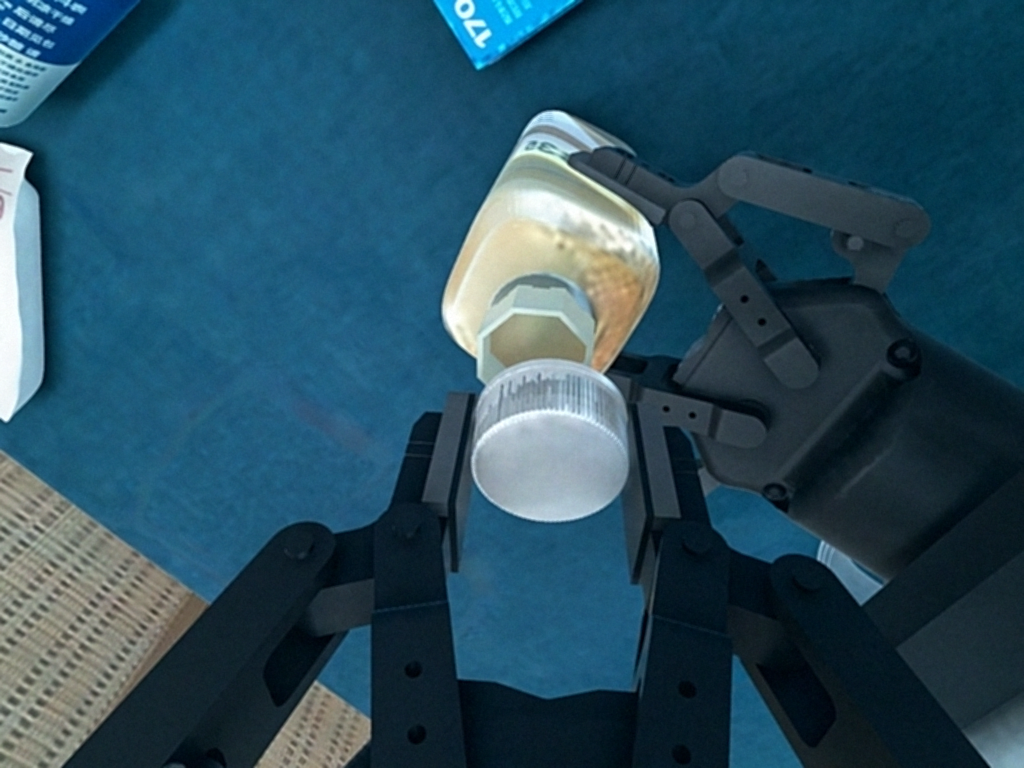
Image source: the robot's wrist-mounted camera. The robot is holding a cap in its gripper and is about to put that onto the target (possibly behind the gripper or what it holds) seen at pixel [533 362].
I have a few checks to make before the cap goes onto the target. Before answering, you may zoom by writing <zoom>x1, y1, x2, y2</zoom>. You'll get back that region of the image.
<zoom>410, 260, 680, 530</zoom>
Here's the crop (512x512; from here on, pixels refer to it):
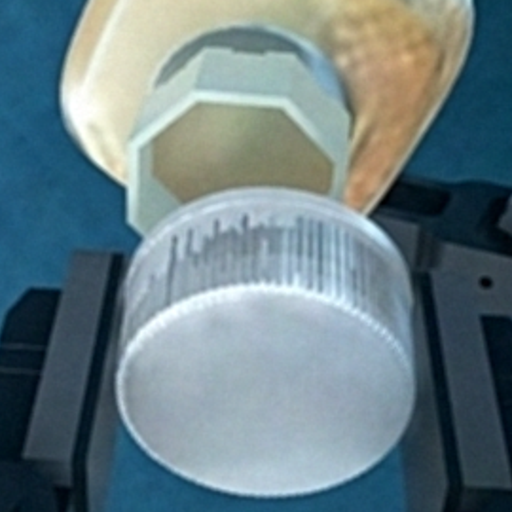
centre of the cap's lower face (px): (267, 301)
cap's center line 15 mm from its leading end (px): (264, 385)
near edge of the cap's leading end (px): (290, 187)
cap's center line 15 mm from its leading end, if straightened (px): (257, 373)
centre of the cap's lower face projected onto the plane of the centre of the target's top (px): (273, 252)

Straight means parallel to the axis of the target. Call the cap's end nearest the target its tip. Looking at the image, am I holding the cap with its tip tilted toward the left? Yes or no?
Yes

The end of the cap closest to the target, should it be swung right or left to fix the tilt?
It should be swung right.

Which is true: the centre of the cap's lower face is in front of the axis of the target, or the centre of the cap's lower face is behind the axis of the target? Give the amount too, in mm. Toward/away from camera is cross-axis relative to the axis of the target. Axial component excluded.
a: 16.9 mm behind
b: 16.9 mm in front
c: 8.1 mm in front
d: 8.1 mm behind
d

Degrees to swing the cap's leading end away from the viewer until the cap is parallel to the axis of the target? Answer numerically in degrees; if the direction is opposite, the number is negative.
6

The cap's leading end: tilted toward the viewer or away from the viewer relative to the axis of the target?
toward
